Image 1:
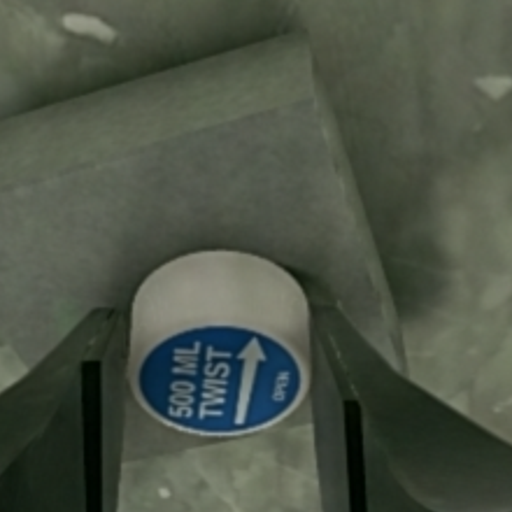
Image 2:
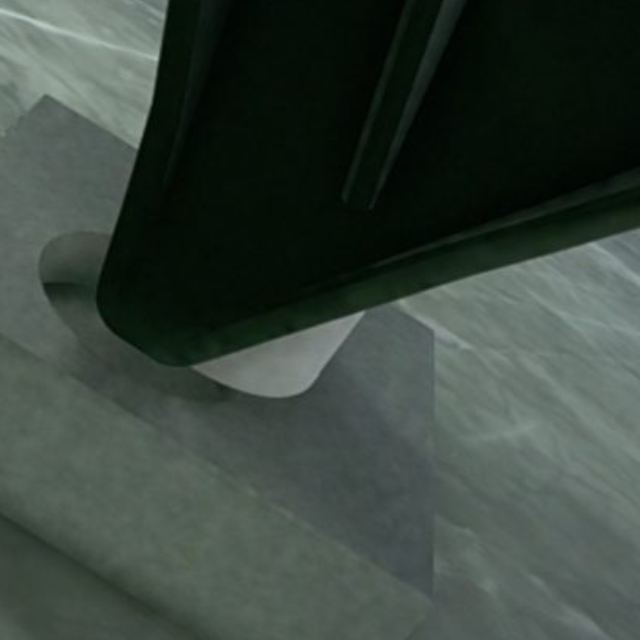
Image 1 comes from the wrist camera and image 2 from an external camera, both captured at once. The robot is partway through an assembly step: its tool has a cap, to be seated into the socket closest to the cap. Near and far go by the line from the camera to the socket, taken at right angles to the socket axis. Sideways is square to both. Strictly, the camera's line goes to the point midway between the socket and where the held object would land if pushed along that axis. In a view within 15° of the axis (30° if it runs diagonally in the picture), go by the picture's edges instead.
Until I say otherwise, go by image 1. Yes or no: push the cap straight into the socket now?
No. Shift the cap 6 mm right and 5 mm away from the camera. Then slide it straight in.
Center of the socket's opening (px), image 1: (256, 327)
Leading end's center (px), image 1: (220, 316)
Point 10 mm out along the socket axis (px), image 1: (256, 370)
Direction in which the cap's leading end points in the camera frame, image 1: [-0.02, -0.68, 0.74]
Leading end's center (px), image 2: (215, 311)
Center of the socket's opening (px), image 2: (150, 311)
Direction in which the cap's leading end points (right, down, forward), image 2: [-0.45, 0.75, 0.48]
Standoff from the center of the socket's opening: 3 mm
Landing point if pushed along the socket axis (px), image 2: (205, 326)
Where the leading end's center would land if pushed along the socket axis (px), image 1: (221, 305)
